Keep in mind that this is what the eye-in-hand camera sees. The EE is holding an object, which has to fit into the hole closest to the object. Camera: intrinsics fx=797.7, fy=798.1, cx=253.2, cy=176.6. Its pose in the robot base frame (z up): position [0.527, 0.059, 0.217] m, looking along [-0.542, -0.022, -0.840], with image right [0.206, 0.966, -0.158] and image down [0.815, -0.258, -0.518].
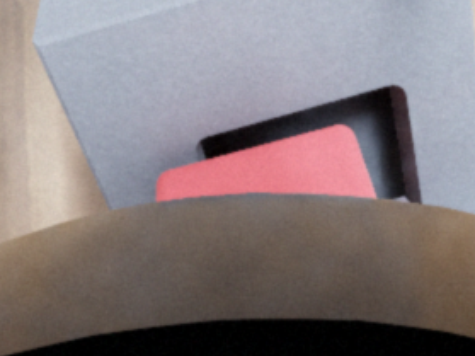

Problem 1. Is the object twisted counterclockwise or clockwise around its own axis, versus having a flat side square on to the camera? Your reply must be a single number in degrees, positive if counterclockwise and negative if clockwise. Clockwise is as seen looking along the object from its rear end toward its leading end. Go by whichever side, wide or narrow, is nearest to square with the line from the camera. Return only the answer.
+7

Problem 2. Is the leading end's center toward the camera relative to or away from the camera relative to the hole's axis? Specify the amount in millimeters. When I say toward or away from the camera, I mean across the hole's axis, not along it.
1 mm away

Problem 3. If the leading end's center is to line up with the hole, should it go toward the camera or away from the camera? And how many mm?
1 mm toward

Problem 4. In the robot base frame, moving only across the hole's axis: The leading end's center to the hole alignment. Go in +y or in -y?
+y

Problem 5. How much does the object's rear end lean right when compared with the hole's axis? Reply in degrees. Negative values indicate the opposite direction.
-3

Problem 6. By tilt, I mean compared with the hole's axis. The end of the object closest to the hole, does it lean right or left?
It leans right.

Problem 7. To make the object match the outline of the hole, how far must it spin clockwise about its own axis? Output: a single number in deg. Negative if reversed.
+1

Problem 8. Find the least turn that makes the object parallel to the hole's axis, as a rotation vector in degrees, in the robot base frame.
[-1, 1, 3]

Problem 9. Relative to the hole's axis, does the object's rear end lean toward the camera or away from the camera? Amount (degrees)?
1° toward

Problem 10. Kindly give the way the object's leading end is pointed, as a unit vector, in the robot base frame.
[-0.93, 0.05, -0.37]
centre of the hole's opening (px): (317, 195)
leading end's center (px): (274, 218)
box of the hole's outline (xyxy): [191, 81, 427, 291]
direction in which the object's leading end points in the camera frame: [-0.08, -0.57, 0.81]
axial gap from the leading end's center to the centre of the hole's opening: 3 mm
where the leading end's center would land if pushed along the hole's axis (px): (272, 210)
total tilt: 3°
